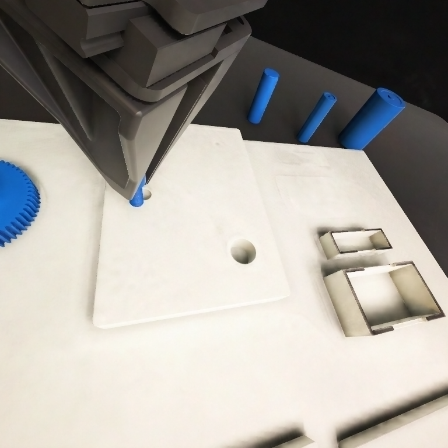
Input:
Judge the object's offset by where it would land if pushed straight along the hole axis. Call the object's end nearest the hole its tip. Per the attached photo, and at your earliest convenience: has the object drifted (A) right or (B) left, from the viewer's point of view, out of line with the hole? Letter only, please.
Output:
B
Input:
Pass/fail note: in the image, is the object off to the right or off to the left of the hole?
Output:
Off to the left
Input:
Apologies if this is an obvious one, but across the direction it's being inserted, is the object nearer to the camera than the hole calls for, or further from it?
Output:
nearer
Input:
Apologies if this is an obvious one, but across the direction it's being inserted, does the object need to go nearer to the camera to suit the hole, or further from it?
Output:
further
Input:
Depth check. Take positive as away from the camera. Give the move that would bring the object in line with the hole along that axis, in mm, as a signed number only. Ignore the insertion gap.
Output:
+5.6
